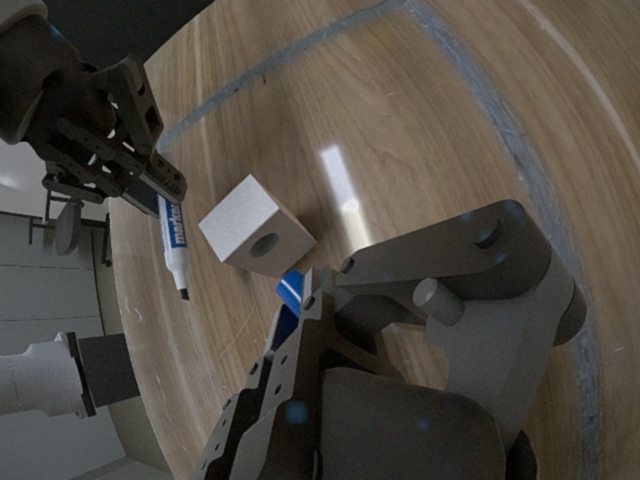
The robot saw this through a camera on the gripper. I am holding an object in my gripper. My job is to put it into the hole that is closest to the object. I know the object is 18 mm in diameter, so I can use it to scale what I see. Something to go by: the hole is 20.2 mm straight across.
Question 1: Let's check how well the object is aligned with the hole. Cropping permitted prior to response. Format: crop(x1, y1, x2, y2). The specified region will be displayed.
crop(170, 180, 320, 330)
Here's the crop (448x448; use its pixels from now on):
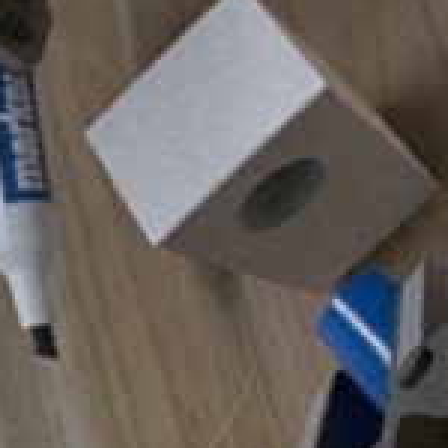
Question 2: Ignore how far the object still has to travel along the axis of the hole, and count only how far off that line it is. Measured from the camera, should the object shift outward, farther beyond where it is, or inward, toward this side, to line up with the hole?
Outward
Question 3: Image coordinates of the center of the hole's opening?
(282, 196)
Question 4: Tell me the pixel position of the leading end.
(350, 300)
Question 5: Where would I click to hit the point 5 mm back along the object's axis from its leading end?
(371, 321)
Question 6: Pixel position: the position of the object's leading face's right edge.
(384, 267)
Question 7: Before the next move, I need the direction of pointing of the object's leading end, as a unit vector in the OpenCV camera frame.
[-0.71, -0.63, 0.32]
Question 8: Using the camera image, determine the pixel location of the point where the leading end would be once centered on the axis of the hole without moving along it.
(373, 312)
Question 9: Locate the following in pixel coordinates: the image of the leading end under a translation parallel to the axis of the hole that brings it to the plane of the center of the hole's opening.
(254, 175)
